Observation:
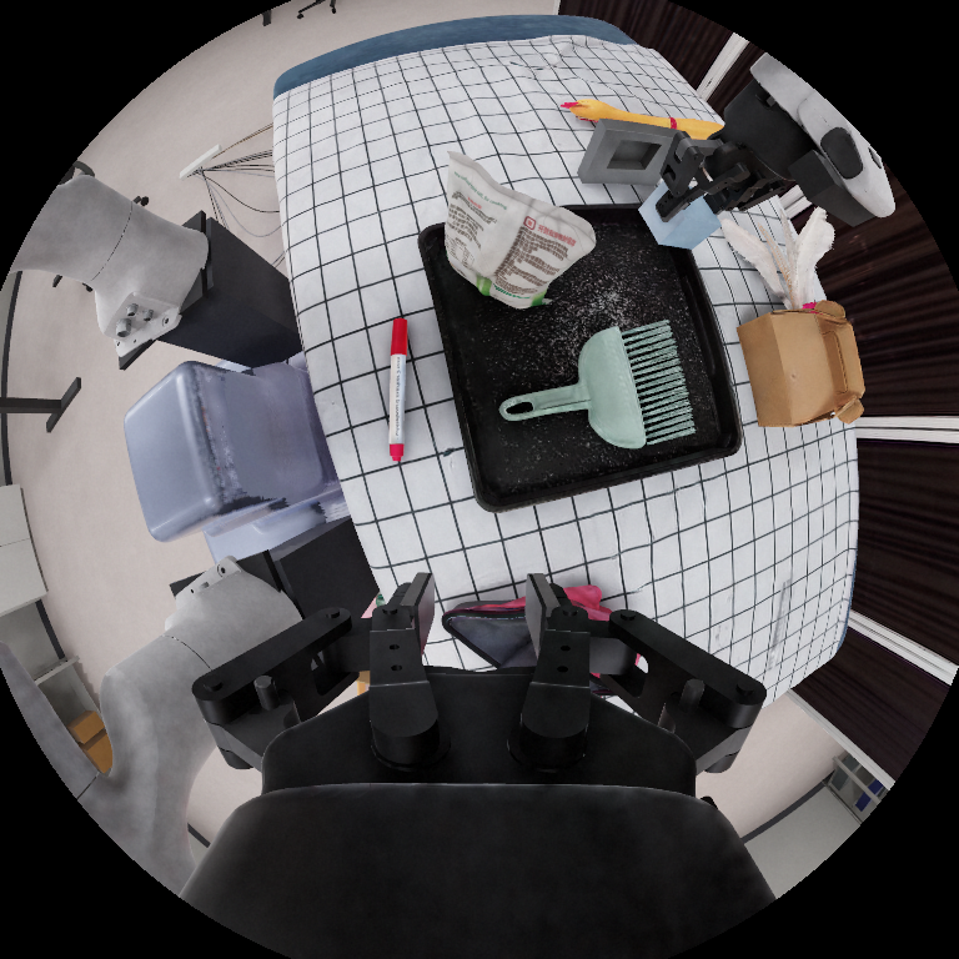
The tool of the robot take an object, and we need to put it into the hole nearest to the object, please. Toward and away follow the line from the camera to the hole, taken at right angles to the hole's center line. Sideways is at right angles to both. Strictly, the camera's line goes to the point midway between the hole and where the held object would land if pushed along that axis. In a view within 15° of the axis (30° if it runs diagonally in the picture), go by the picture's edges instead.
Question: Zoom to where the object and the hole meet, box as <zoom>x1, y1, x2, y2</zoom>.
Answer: <zoom>580, 100, 740, 260</zoom>
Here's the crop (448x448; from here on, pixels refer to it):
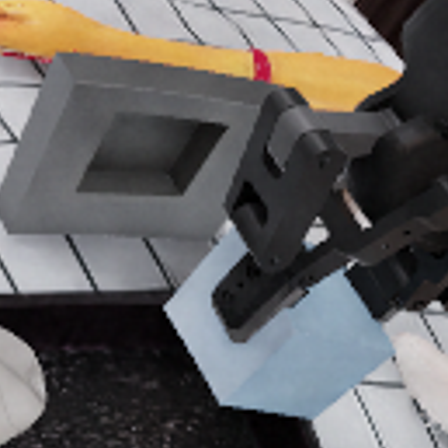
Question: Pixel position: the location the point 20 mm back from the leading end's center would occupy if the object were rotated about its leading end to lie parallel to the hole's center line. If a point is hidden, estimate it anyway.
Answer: x=271, y=320
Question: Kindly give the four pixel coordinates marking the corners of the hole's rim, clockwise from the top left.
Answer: x=116, y=110, x=229, y=125, x=179, y=200, x=74, y=193
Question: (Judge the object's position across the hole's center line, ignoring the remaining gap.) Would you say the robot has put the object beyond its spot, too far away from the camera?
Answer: No
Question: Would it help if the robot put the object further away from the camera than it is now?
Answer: Yes
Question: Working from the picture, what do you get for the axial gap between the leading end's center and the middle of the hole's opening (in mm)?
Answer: 74
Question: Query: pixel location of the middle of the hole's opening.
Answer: x=150, y=158
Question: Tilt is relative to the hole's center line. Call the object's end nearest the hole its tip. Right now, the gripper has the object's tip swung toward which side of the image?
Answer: Left
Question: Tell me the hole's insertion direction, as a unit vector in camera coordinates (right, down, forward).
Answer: [-0.24, -0.97, -0.09]
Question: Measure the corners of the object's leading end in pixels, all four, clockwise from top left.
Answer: x=234, y=223, x=335, y=249, x=261, y=323, x=163, y=307
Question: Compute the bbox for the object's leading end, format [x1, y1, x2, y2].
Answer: [163, 223, 335, 323]
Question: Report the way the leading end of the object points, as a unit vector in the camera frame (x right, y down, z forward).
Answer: [-0.25, -0.97, -0.03]
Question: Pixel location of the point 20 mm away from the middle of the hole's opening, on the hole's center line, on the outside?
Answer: x=171, y=192
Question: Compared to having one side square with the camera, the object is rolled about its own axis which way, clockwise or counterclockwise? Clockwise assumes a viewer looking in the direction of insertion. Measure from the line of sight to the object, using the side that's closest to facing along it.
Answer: Counterclockwise
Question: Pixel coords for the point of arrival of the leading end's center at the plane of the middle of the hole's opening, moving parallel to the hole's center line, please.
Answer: x=168, y=136
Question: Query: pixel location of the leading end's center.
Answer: x=249, y=276
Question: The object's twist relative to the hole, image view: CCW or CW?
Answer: CW
